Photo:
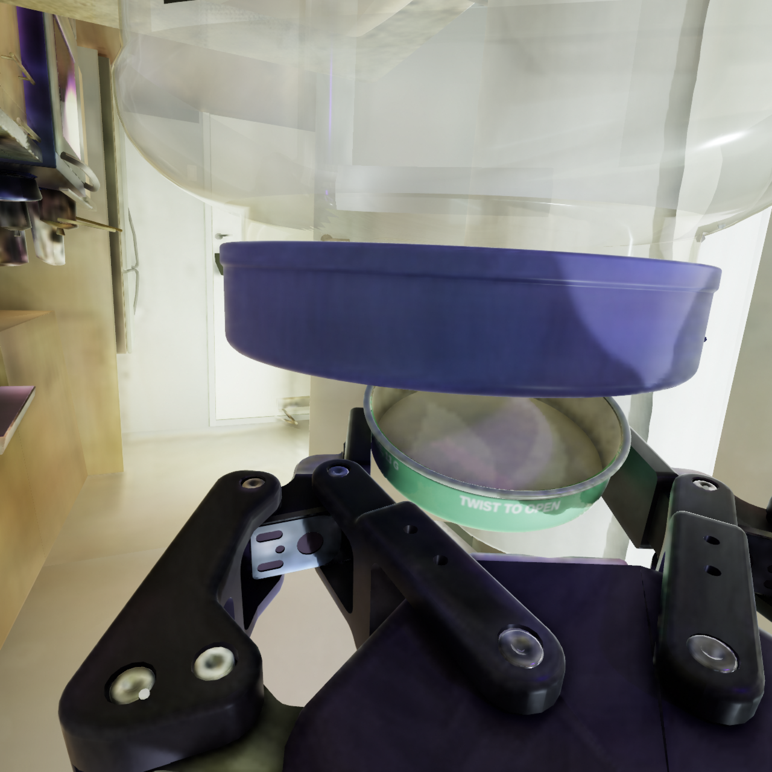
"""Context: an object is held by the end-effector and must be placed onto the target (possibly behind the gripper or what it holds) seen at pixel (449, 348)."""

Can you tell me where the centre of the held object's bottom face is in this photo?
(493, 401)

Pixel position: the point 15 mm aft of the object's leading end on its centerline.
(485, 442)

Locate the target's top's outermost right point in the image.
(675, 366)

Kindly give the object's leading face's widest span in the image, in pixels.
272 px

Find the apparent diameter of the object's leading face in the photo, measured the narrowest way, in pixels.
147 px

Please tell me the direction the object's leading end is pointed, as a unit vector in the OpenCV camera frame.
[0.04, -0.84, -0.54]

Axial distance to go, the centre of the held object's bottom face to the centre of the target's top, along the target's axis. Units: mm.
16 mm

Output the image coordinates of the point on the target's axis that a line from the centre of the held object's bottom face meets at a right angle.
(444, 404)

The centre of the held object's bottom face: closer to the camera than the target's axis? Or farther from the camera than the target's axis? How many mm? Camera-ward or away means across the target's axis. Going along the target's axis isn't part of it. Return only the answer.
Farther, 9 mm

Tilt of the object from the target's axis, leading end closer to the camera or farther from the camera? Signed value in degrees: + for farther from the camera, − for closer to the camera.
-20

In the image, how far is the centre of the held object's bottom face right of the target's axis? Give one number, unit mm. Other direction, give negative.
13

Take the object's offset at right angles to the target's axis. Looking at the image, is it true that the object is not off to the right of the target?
No
